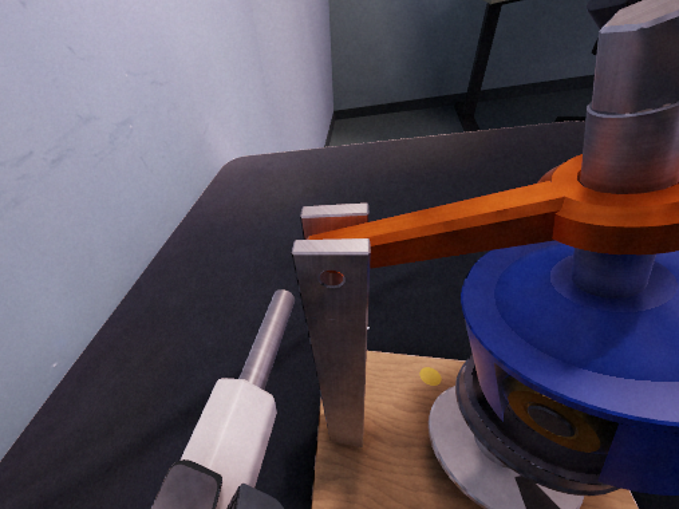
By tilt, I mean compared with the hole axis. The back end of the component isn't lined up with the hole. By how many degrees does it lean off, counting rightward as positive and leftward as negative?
-6°

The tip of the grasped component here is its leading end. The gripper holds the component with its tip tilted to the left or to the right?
The tip is tilted to the right.

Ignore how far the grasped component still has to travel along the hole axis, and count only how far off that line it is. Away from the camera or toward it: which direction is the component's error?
Away from the camera.

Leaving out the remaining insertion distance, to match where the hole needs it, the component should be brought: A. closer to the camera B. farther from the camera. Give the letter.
A

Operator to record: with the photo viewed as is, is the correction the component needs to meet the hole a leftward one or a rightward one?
Rightward
